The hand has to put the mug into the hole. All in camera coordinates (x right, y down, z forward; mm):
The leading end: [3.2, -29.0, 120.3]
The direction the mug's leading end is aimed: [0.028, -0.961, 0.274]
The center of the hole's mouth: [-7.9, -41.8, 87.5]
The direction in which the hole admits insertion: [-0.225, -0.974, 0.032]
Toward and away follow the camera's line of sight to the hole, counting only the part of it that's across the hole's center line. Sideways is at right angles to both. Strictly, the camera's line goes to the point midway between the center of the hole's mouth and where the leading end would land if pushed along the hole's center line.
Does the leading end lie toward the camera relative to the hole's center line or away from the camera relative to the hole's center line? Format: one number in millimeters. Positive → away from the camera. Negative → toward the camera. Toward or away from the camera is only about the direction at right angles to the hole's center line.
33.6

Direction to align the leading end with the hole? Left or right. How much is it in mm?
left, 6.1 mm

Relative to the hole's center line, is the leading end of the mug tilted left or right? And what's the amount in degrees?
right, 13°

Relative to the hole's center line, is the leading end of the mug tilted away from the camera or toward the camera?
away
